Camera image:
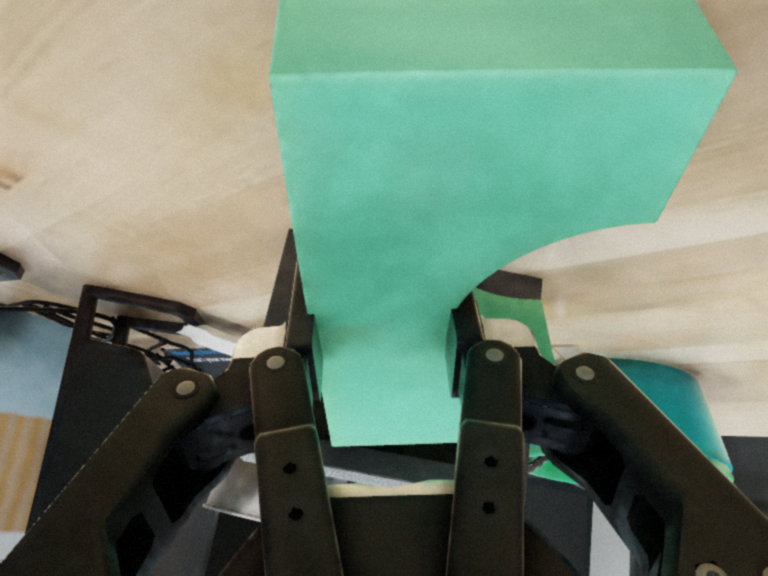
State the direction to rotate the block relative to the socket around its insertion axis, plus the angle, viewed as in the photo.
clockwise, 11°
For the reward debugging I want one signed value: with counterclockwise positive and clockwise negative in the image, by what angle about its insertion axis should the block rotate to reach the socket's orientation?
-11°
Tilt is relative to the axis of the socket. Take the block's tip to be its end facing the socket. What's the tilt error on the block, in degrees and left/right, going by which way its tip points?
5° right
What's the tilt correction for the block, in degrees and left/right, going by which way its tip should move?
5° left
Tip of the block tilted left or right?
Right
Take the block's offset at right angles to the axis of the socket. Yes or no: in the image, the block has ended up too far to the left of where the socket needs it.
No
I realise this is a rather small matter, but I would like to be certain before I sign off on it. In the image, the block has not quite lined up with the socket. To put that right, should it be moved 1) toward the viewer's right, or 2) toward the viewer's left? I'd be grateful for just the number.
2
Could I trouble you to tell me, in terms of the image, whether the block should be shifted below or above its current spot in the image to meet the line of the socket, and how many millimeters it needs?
Above, 3 mm
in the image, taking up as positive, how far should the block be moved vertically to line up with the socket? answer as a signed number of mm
+3 mm
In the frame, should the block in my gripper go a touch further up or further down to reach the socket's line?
up
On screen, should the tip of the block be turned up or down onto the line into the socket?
up
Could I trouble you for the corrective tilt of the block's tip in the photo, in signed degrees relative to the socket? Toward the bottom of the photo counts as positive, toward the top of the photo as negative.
-14°
